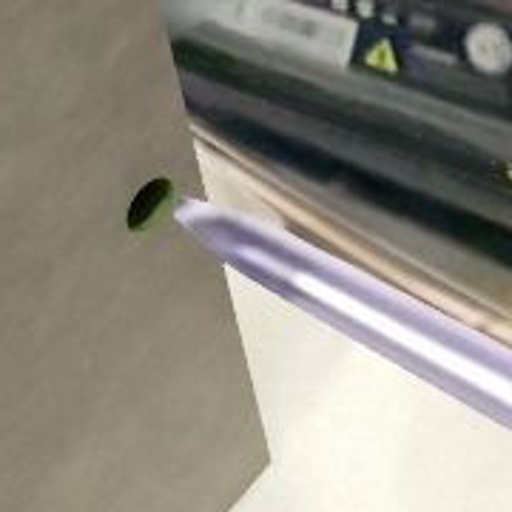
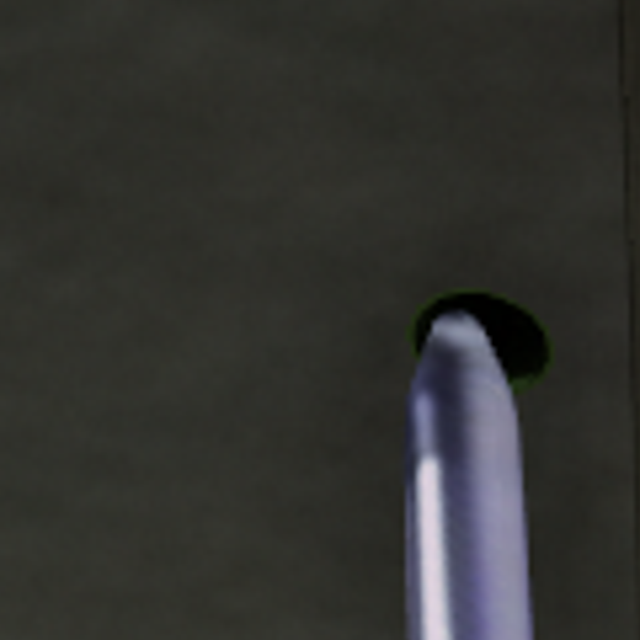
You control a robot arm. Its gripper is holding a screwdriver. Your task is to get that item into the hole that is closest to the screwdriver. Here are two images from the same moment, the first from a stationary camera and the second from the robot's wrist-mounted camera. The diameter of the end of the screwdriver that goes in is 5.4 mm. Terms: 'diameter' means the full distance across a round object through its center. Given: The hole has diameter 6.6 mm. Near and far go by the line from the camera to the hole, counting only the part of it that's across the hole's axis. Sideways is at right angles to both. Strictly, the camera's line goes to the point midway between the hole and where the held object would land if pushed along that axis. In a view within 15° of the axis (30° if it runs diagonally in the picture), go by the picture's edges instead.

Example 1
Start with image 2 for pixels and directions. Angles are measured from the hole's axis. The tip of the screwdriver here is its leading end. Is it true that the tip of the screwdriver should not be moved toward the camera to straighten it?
Yes

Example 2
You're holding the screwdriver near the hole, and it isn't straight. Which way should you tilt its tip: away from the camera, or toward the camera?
away

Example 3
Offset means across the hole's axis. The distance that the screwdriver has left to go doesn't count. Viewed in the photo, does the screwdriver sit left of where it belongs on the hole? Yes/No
Yes

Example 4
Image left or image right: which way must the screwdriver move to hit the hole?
Image right

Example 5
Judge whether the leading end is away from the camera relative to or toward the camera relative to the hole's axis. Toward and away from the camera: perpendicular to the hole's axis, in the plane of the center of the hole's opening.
Toward
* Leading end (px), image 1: (179, 206)
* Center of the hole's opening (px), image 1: (150, 204)
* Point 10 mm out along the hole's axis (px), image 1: (221, 263)
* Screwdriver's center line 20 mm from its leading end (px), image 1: (389, 321)
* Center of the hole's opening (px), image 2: (480, 343)
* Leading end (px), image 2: (456, 327)
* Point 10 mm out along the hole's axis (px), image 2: (439, 448)
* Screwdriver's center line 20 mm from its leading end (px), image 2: (470, 594)
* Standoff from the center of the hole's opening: 5.3 mm
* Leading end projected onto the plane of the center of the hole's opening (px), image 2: (478, 273)
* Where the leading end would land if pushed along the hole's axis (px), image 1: (142, 177)

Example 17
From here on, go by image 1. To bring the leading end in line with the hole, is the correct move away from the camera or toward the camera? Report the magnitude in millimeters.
Away, 4.3 mm

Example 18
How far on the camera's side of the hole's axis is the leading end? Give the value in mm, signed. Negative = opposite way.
4.3
